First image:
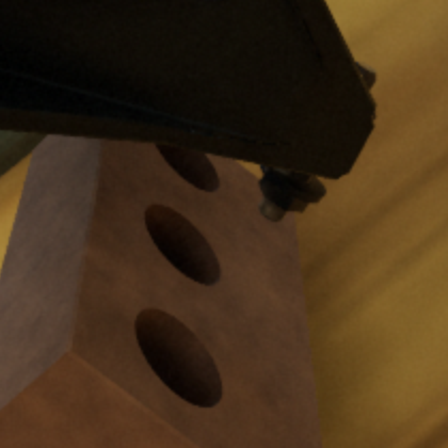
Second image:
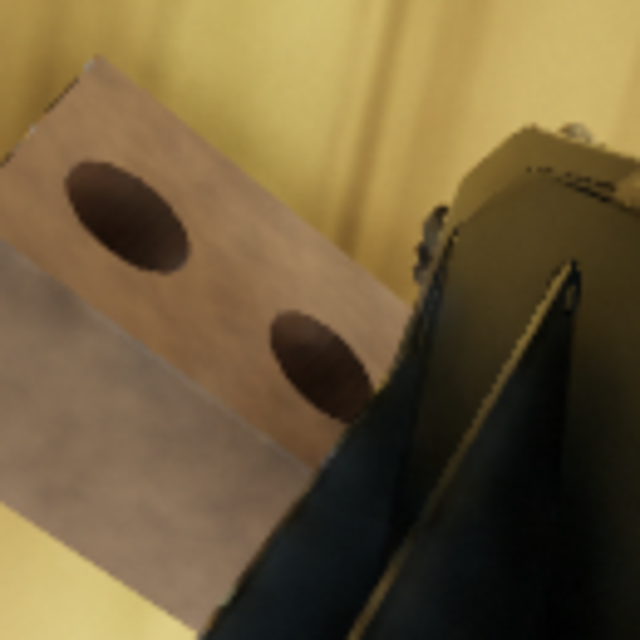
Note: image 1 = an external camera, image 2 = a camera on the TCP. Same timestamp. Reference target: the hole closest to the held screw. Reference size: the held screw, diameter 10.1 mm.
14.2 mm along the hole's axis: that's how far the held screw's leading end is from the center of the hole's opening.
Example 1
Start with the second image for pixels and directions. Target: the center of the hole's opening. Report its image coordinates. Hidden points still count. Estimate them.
(323, 366)
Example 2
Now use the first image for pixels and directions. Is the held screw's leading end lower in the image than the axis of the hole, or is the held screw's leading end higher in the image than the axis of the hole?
lower
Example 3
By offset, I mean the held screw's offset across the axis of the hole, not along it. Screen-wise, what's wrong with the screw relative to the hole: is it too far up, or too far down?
It's too far down on the screen.
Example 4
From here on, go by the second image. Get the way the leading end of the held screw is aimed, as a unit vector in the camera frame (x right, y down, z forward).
[-0.61, 0.60, 0.52]
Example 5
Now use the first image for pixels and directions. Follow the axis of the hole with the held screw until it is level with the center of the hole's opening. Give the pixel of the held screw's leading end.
(204, 269)
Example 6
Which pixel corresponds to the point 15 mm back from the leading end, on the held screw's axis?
(321, 136)
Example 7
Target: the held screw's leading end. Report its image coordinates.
(268, 214)
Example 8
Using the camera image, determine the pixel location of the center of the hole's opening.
(182, 243)
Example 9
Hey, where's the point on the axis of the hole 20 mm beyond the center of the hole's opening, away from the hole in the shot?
(272, 165)
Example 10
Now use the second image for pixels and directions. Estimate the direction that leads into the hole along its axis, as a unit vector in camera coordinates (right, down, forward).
[-0.69, 0.66, 0.30]
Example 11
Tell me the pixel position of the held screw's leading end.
(424, 280)
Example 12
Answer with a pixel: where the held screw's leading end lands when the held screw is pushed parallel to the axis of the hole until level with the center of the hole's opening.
(342, 355)
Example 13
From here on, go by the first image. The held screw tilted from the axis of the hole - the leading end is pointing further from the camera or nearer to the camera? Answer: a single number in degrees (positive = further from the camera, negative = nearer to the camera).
+1
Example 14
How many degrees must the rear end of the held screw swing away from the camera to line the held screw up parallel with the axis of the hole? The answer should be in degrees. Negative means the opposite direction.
+1
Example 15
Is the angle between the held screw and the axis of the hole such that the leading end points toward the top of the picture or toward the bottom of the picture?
down
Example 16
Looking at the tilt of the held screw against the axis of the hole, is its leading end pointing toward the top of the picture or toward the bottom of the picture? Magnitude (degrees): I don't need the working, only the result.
down, 14°
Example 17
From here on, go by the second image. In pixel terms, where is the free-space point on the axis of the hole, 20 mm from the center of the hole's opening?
(444, 254)
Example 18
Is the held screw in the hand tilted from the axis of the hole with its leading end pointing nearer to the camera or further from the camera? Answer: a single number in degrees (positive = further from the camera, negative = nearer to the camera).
+14
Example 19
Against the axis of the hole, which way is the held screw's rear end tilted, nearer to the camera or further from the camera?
nearer
